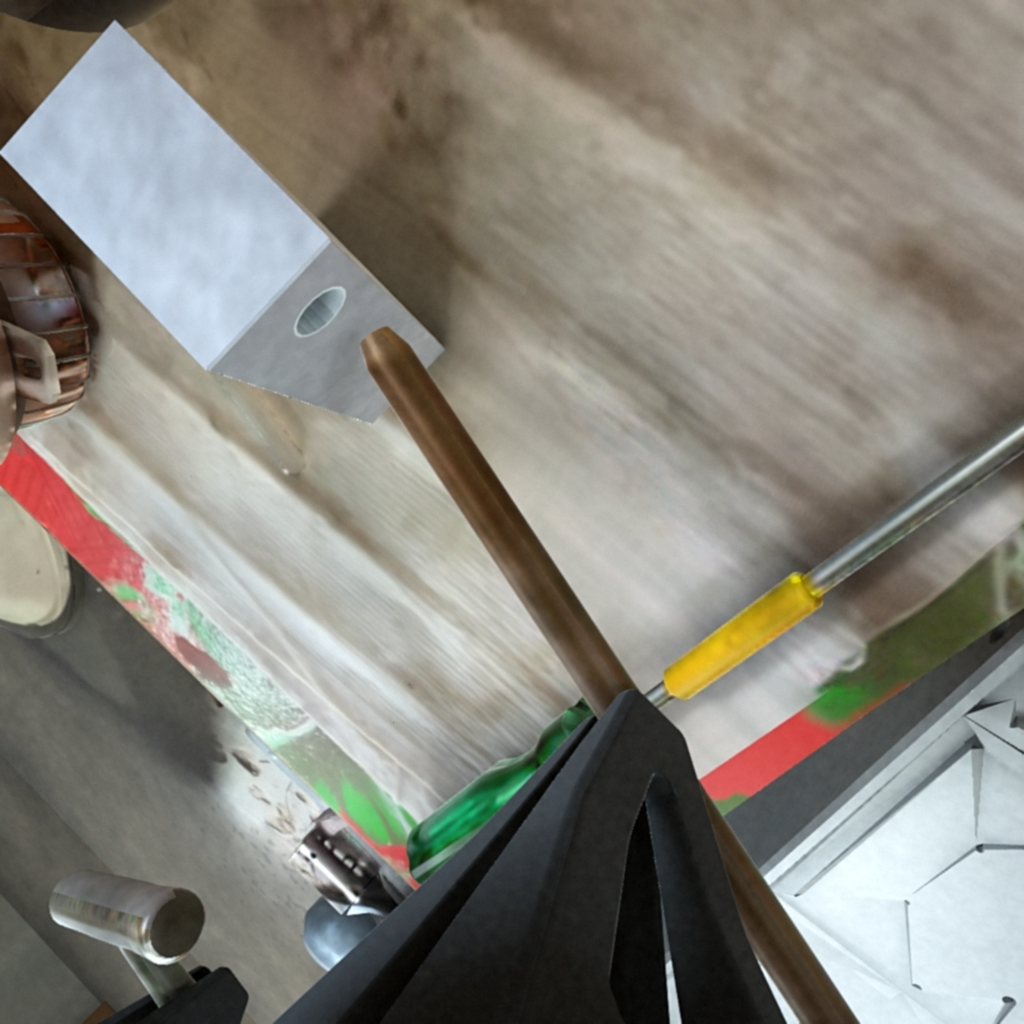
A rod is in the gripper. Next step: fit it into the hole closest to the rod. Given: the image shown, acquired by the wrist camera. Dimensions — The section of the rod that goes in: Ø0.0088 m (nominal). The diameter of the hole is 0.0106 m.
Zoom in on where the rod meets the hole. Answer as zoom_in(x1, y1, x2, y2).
zoom_in(230, 210, 540, 520)
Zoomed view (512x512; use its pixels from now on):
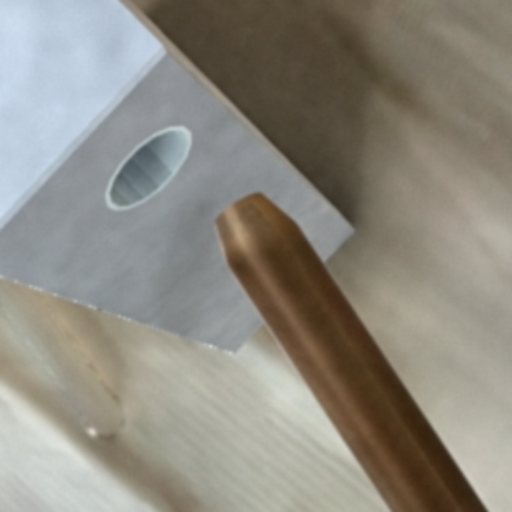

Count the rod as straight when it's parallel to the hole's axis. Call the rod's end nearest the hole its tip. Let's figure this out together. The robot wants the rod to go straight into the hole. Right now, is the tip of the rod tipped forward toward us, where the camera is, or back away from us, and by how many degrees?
Forward toward us, 4.0 degrees.

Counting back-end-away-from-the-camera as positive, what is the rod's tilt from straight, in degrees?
4.0 degrees

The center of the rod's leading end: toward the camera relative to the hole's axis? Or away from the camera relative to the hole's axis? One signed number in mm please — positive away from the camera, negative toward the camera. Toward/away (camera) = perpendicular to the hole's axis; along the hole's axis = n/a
2

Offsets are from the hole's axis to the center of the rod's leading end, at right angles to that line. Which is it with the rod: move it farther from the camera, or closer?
Move it closer to the camera, 2 mm.

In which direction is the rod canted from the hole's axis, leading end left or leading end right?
Right

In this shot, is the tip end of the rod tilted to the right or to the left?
It's tilted to the right.

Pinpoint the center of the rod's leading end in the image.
[238, 209]

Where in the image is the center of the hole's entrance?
[149, 169]

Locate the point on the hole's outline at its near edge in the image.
[133, 153]

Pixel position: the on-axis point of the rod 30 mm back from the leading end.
[393, 443]

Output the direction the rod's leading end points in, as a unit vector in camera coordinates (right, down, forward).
[-0.55, -0.83, 0.00]

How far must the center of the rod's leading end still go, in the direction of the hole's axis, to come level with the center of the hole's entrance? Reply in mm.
9 mm

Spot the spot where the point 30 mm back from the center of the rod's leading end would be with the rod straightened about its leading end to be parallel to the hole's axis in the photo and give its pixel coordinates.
[433, 408]

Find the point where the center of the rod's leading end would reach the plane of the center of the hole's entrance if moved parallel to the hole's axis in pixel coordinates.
[179, 149]
